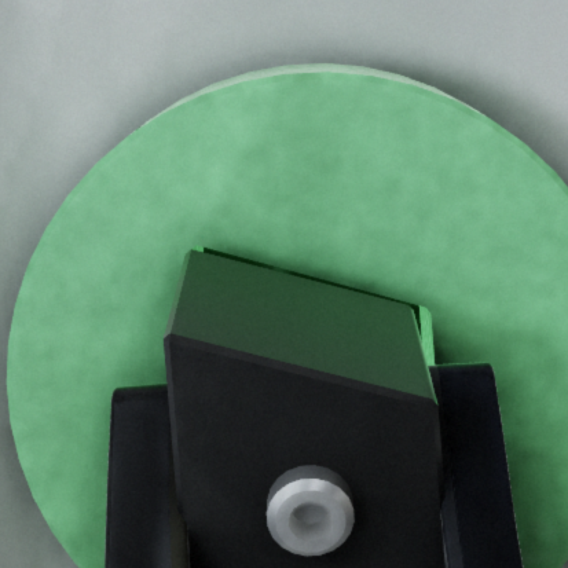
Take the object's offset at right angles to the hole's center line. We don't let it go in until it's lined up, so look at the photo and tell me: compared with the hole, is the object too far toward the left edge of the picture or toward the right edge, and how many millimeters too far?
Toward the left edge, 1.1 mm
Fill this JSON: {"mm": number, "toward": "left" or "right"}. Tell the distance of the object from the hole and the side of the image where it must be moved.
{"mm": 1.1, "toward": "right"}
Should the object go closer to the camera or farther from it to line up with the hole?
Farther
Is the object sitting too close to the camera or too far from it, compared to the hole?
Too close
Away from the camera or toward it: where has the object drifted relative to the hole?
Toward it
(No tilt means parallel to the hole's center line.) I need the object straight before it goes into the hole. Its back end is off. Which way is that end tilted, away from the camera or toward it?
Away from the camera.
